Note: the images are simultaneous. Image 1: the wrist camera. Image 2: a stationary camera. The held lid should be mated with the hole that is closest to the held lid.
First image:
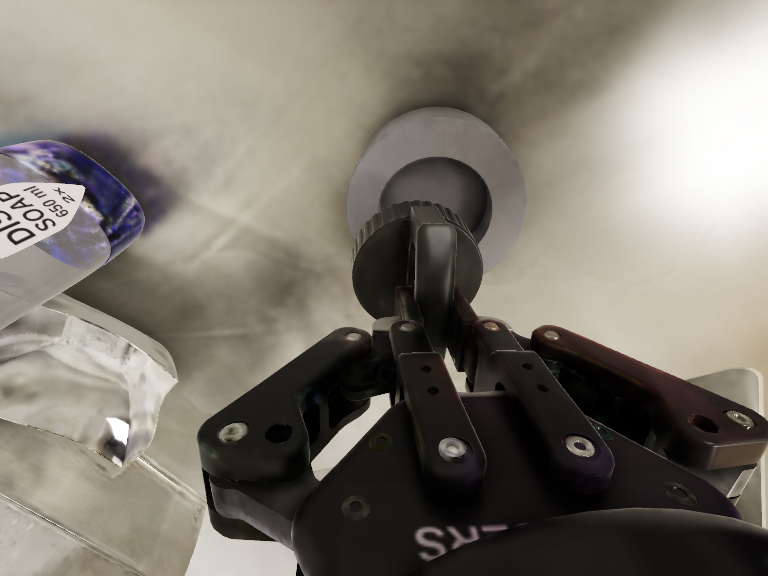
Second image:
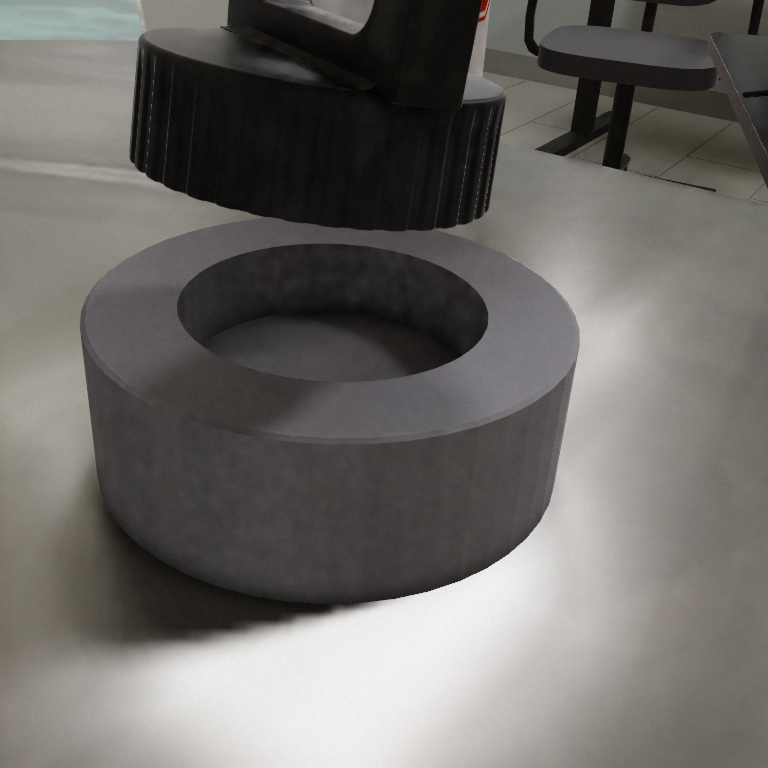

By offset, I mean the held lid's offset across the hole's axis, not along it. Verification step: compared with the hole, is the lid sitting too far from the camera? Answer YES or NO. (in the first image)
YES
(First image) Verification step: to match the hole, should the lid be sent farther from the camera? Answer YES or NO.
NO
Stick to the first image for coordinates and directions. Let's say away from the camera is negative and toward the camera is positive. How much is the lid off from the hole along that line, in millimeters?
-11.7 mm
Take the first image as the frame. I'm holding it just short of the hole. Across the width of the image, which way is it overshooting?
To the left.
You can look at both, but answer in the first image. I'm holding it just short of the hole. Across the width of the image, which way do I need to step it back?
To the right.
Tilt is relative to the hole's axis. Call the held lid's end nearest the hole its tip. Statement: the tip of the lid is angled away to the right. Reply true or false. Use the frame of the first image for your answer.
false
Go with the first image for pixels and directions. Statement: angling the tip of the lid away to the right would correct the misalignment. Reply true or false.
true
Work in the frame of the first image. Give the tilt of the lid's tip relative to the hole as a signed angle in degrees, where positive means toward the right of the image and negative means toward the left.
-8°
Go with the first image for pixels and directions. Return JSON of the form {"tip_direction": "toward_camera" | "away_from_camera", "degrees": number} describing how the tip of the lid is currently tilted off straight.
{"tip_direction": "away_from_camera", "degrees": 2}
